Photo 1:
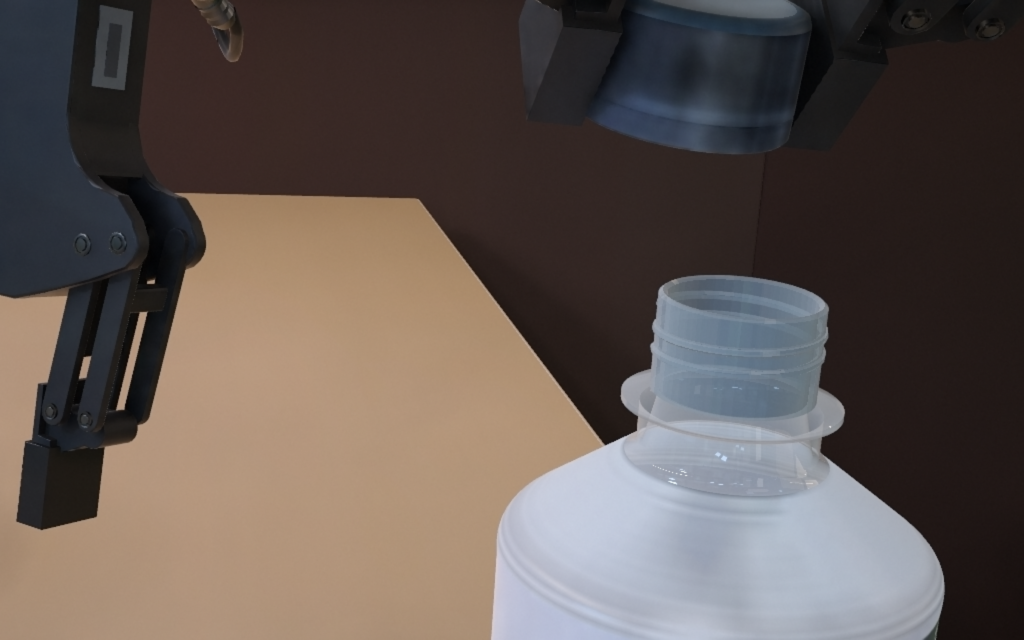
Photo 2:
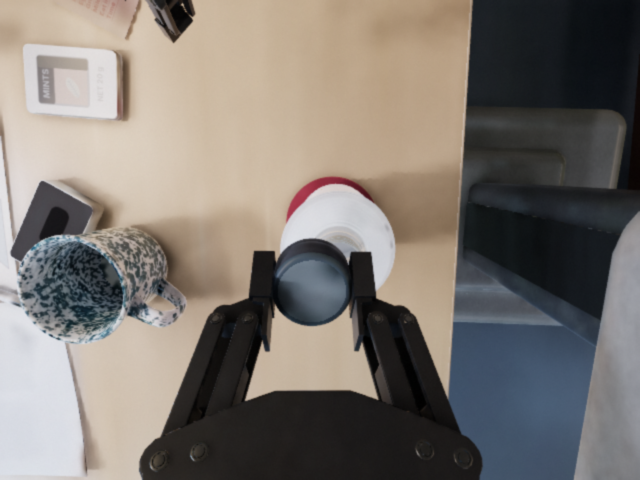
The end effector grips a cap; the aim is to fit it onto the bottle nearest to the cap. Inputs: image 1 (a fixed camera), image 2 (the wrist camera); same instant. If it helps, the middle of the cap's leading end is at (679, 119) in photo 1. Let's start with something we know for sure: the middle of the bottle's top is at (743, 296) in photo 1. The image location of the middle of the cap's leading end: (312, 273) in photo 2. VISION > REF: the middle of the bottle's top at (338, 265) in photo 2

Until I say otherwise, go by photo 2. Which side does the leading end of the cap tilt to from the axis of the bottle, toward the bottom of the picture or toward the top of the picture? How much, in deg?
Up, 8°
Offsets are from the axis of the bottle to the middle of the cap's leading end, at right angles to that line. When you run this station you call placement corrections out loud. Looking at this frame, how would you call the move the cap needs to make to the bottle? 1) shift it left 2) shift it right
2
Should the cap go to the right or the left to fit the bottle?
It should go to the right.
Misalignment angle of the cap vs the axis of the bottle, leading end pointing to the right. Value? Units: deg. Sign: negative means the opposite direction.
-3
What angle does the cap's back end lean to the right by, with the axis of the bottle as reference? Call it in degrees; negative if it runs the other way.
3
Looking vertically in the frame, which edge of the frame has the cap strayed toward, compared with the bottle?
The top edge
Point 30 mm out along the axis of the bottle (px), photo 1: (766, 89)
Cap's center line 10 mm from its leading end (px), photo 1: (693, 49)
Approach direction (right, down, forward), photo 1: [-0.06, 0.96, 0.28]
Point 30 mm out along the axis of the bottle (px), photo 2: (339, 283)
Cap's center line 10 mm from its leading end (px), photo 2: (312, 283)
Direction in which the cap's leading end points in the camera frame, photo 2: [-0.02, -0.31, 0.95]
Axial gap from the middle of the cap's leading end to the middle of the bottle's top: 25.0 mm
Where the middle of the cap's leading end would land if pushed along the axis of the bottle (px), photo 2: (314, 259)
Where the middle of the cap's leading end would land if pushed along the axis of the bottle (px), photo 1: (663, 290)
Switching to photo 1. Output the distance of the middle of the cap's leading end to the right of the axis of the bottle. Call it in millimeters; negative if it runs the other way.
-11.6
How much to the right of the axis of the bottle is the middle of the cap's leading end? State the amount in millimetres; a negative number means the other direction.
-11.6
